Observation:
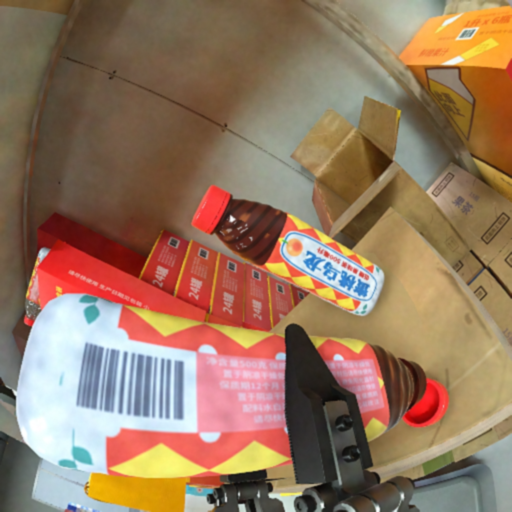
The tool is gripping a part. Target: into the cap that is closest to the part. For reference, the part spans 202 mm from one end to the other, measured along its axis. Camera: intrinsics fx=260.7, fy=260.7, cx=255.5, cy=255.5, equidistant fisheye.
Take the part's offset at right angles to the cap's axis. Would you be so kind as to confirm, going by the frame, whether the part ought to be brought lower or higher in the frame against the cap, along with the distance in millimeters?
Lower, 13 mm
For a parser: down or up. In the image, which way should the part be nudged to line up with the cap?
down
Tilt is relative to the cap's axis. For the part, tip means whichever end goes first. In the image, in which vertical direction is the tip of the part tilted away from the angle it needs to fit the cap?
Up
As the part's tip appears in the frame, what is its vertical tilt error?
Tip tilted up
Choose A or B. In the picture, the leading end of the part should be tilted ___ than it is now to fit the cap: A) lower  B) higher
A
